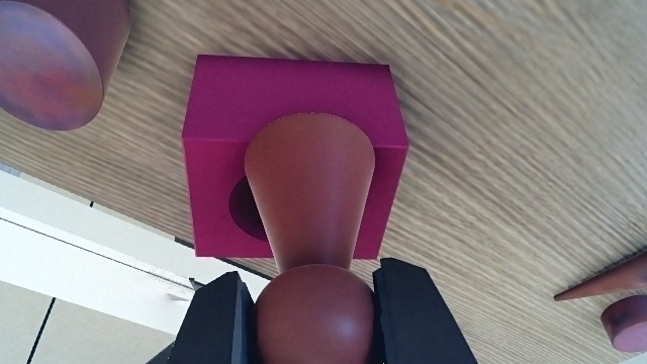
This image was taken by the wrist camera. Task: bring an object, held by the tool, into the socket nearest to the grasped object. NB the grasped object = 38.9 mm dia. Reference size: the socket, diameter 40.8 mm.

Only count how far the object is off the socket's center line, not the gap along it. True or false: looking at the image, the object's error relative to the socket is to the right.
True
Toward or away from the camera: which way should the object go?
Away from the camera
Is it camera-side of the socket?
Yes.
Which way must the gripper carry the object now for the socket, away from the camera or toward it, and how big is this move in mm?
Away from the camera, 22.2 mm.
